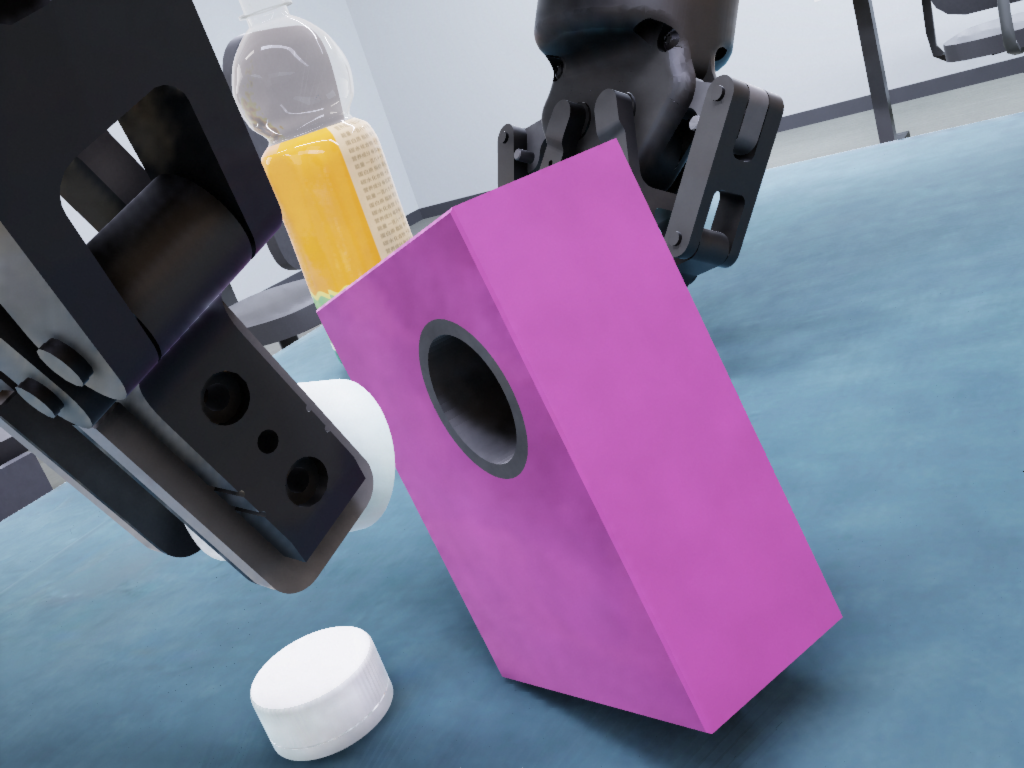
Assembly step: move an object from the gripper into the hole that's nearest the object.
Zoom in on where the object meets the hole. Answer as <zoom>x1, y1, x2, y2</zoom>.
<zoom>270, 210, 630, 570</zoom>
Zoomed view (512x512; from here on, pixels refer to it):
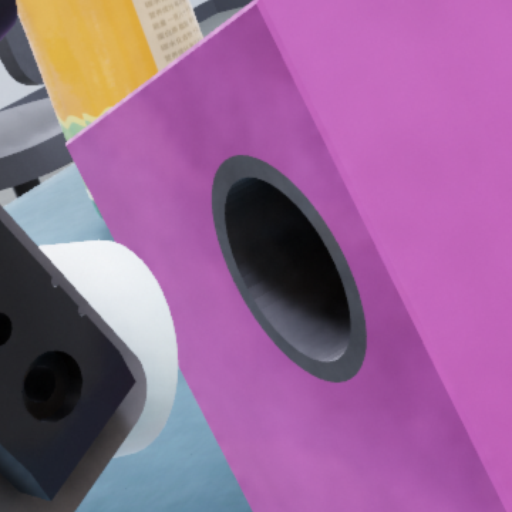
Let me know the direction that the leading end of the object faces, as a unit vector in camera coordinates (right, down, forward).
[0.70, -0.08, 0.71]
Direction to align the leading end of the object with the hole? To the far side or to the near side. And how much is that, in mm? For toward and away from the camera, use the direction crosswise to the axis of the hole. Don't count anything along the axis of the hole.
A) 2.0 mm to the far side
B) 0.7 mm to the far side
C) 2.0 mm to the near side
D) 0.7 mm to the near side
A
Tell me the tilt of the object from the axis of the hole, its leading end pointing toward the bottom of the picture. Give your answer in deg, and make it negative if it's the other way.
15.5
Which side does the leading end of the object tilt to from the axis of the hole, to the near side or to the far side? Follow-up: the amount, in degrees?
Far side, 19.2°
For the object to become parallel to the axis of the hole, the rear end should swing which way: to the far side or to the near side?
Far side
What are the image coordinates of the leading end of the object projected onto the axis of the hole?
[114, 364]
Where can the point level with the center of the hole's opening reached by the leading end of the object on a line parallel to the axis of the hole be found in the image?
[283, 253]
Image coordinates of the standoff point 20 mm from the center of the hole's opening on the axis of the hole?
[152, 343]
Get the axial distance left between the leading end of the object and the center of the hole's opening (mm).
25.4 mm
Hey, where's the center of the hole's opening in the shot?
[285, 270]
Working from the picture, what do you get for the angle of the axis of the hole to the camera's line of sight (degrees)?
64.3°
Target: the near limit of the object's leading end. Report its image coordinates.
[174, 323]
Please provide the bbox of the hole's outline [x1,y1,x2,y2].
[225, 177, 350, 361]
